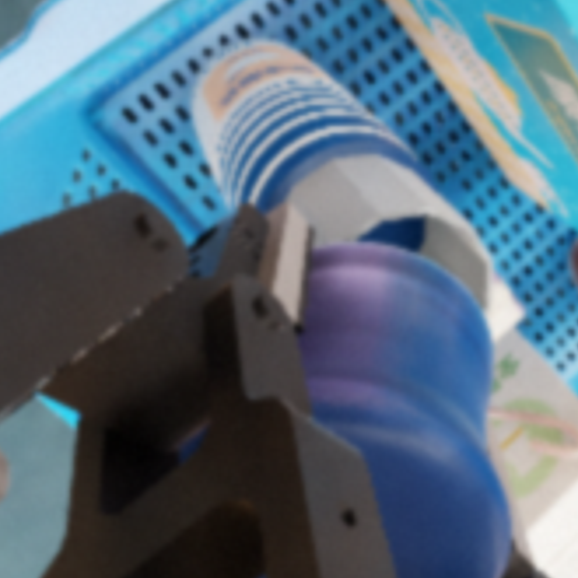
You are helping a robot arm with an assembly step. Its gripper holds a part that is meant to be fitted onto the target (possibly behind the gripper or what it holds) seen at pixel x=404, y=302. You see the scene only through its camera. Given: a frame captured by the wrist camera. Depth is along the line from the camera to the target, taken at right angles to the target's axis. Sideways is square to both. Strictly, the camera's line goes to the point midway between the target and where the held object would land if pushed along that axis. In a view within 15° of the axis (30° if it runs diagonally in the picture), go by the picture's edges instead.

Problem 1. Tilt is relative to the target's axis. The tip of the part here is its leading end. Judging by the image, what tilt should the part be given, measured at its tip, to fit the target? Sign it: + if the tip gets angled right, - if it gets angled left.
-25.9°

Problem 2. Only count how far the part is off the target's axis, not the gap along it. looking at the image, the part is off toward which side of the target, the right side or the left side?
the left side

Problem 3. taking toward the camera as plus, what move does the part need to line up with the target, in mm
-6.2 mm
